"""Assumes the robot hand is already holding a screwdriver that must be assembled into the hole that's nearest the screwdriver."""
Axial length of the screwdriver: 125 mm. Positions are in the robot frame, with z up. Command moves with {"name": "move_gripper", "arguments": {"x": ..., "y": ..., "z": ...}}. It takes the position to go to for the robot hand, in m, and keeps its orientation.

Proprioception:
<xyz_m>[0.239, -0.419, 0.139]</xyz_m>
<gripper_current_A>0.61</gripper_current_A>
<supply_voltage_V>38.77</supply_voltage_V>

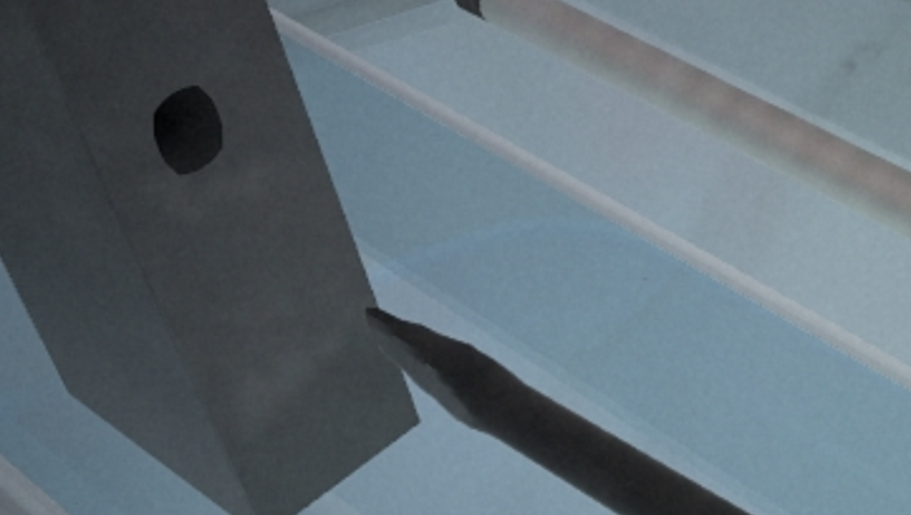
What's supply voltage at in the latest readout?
38.77 V

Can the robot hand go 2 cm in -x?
{"name": "move_gripper", "arguments": {"x": 0.219, "y": -0.419, "z": 0.139}}
